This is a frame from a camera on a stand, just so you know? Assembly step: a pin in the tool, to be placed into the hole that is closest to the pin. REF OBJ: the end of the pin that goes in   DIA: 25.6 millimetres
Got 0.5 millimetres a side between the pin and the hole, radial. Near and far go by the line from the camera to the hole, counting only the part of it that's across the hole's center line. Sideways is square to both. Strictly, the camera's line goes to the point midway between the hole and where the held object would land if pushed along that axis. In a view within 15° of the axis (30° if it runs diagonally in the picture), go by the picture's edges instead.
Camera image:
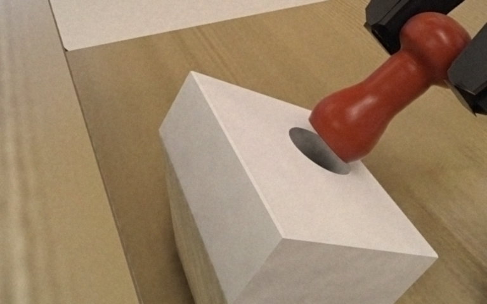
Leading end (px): (327, 141)
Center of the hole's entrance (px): (320, 150)
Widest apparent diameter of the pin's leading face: 62 px
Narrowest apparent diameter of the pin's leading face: 5 px
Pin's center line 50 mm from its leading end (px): (441, 46)
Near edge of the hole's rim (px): (312, 161)
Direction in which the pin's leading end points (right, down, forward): [-0.74, 0.64, 0.22]
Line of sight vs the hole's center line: 70°
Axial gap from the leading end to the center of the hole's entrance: 4 mm
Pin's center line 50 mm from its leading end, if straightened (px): (415, 20)
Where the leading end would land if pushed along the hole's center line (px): (320, 150)
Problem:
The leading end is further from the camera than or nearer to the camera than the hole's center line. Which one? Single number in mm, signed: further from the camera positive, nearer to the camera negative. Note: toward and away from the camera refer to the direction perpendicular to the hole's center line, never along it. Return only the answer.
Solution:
0
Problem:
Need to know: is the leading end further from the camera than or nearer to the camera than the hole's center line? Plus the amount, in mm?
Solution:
0 mm
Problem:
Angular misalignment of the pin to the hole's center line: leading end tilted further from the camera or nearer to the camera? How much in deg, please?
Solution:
Nearer, 14°
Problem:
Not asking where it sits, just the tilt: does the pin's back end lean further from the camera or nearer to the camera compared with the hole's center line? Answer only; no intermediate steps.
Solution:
Further
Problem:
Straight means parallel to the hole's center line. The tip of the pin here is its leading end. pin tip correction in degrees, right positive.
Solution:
14
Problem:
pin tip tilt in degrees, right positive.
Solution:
-14
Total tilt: 20°
